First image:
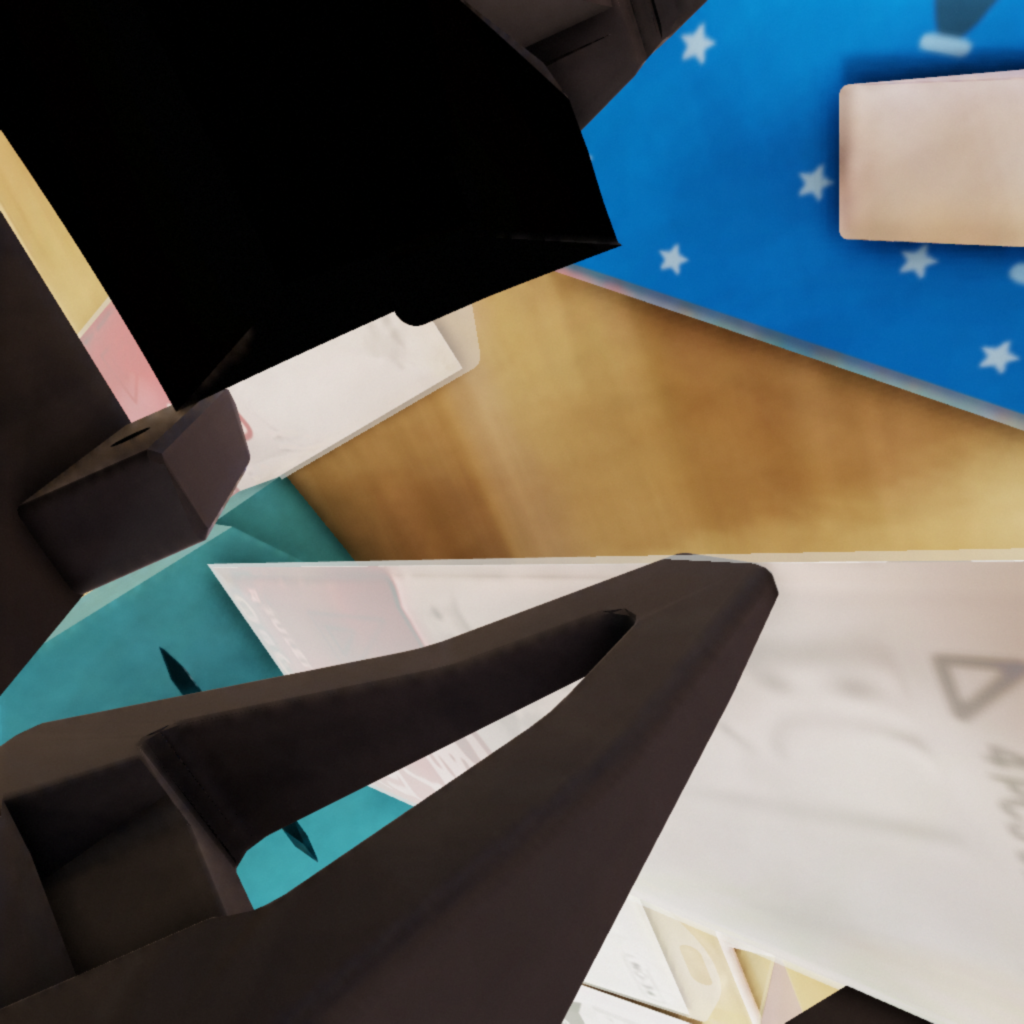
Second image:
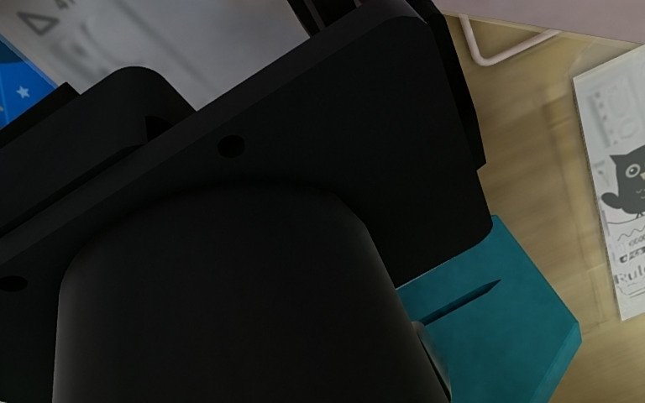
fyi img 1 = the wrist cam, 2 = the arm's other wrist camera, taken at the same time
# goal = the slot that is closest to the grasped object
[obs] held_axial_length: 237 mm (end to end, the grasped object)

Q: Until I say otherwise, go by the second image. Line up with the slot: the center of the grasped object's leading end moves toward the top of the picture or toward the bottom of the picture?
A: down

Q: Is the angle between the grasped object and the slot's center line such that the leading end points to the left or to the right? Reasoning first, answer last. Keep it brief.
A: Leading end at [389, 294]
50 mm back along its center line: [347, 246]
If it were straight, that would be at [352, 256]
The difference has a component of 5.1 px to the left
At about 1.93 px/mm, that's 5.1 / 1.93 = 2.6 mm
Its tail end leans asin(2.6 / 50) = 3° that way, so its leading end points to the right
Answer: right

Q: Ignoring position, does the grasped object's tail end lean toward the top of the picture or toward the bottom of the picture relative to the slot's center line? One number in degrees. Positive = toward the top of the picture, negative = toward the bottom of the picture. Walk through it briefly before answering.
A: Leading end at [389, 294]
50 mm back along its center line: [347, 246]
If it were straight, that would be at [352, 256]
The difference has a component of 11.9 px toward the top of the picture
At about 1.81 px/mm, that's 11.9 / 1.81 = 6.6 mm
Its tail end leans asin(6.6 / 50) = 8° that way, so its leading end points toward the bottom of the picture
Answer: +8
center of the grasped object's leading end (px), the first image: [285, 678]
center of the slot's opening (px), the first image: [242, 760]
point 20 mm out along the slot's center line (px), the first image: [259, 781]
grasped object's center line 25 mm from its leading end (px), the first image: [321, 687]
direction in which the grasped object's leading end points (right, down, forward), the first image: [-0.62, 0.06, 0.78]
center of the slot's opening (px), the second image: [428, 319]
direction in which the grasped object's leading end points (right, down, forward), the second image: [0.50, 0.60, 0.63]
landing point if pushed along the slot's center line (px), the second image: [390, 295]
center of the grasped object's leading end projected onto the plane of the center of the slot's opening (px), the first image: [284, 677]
